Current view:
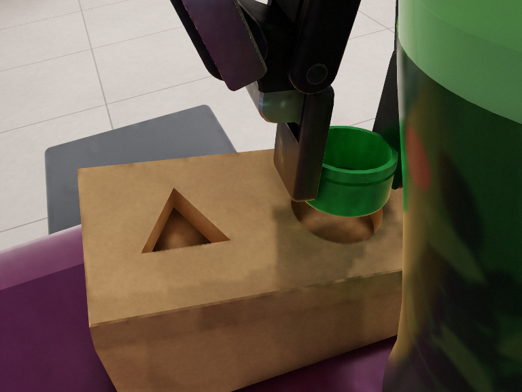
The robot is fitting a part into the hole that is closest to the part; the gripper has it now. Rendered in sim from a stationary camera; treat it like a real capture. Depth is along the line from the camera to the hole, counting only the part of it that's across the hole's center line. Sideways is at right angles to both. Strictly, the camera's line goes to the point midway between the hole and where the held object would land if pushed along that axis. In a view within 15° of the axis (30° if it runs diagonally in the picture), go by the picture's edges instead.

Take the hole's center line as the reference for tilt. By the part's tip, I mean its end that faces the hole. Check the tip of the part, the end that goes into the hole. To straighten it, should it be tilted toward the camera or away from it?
Away from it
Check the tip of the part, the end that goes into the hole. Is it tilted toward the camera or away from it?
Toward the camera
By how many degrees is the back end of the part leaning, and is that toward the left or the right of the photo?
10°, toward the left.
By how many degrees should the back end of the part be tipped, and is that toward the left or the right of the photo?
10°, toward the right.
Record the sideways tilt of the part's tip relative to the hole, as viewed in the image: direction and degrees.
Right, 10°
